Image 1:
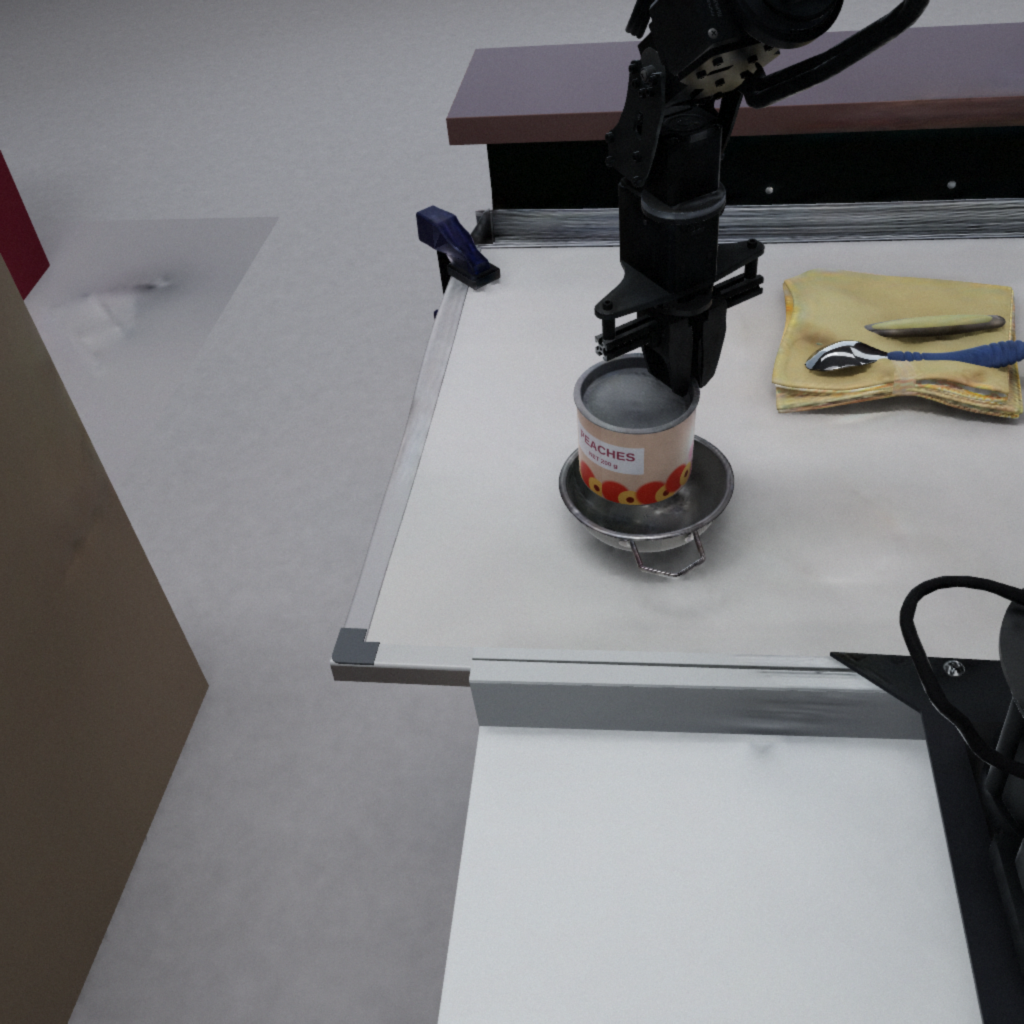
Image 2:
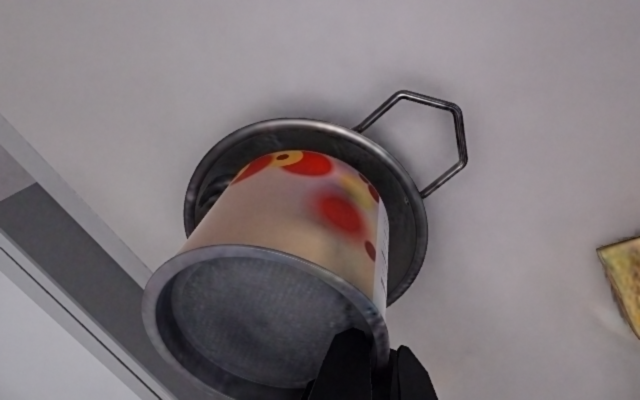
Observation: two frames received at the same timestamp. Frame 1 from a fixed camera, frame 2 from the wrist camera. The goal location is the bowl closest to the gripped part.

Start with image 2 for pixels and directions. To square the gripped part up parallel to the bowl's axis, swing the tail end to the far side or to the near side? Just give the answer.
Near side
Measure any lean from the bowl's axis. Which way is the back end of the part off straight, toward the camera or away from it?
Away from the camera, by 4°.
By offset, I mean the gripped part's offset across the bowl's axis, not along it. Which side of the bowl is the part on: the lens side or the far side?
the lens side
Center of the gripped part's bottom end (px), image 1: (635, 466)
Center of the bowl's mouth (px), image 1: (645, 478)
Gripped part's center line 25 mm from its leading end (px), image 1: (635, 433)
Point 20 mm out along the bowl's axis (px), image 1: (645, 451)
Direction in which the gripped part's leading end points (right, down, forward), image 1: [0.07, 0.69, 0.72]
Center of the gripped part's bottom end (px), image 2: (304, 225)
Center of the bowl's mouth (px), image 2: (301, 238)
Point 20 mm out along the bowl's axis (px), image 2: (291, 269)
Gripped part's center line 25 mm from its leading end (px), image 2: (289, 269)
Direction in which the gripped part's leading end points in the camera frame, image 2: [0.17, -0.52, 0.84]
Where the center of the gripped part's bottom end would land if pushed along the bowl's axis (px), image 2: (306, 220)
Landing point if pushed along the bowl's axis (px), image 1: (635, 471)
